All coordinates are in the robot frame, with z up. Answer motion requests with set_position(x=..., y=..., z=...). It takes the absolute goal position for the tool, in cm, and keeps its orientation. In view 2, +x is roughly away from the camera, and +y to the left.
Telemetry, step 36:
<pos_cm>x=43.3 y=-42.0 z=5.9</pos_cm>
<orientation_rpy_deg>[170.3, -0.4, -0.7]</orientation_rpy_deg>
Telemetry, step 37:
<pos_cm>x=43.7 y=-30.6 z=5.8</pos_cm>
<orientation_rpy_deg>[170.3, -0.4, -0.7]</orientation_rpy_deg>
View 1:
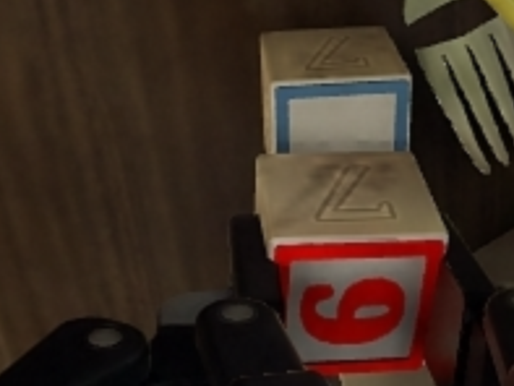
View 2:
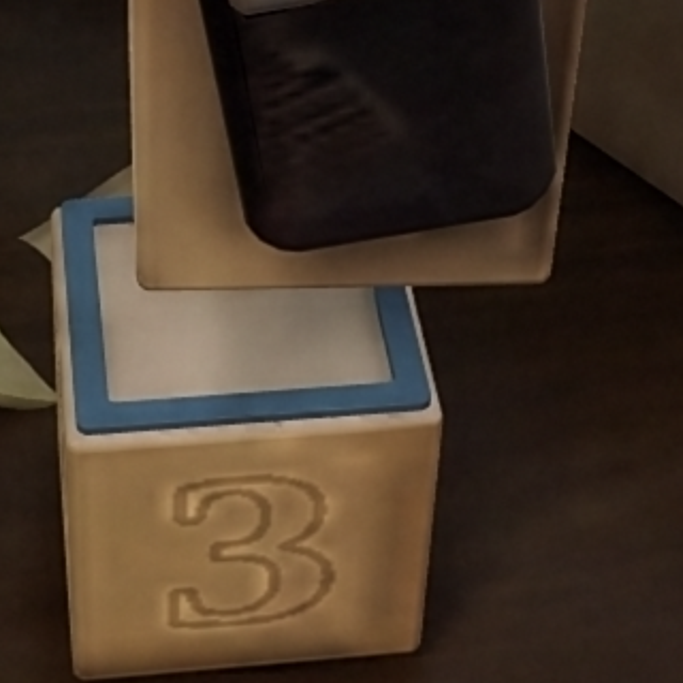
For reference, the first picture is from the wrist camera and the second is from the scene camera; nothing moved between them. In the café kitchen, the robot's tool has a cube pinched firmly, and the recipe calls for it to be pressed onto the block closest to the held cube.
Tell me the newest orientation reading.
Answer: [170.3, -0.4, -0.7]

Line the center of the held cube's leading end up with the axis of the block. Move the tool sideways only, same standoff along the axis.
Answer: set_position(x=44.2, y=-30.0, z=5.8)
